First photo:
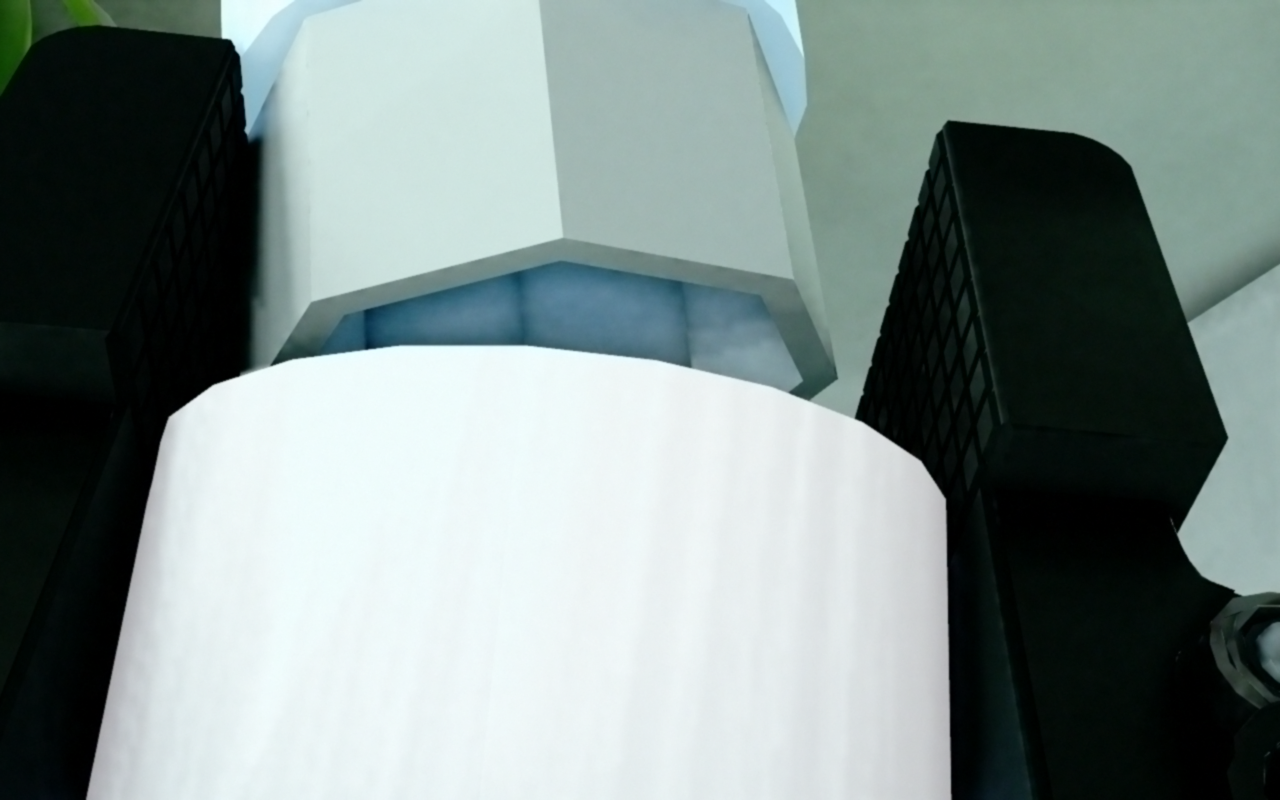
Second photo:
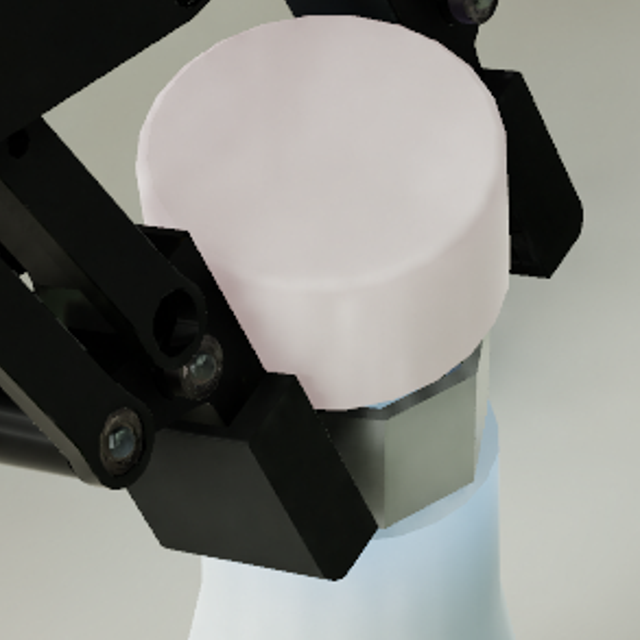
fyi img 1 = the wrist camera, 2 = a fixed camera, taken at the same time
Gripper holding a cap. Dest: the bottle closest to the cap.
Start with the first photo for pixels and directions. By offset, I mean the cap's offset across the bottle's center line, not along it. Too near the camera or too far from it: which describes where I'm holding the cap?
Too near the camera.

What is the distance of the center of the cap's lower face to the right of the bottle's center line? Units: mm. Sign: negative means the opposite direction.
-0.2

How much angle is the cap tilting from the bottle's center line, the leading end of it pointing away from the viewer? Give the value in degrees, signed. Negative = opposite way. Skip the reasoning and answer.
-1.9

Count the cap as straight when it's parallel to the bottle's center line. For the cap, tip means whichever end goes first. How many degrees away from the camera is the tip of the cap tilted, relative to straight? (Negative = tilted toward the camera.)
-1.9°

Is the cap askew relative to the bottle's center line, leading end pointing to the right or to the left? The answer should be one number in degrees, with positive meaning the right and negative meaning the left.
9.9

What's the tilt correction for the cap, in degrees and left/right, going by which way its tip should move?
9.9° left
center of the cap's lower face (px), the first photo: (554, 510)
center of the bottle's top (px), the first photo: (547, 395)
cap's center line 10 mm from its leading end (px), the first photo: (530, 770)
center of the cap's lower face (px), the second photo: (332, 266)
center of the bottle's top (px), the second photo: (350, 321)
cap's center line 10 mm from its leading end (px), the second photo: (325, 190)
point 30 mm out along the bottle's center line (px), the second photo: (349, 44)
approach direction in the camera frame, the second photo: [-0.02, 0.78, 0.62]
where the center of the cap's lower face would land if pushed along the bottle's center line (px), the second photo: (332, 317)
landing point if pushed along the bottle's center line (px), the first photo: (542, 378)
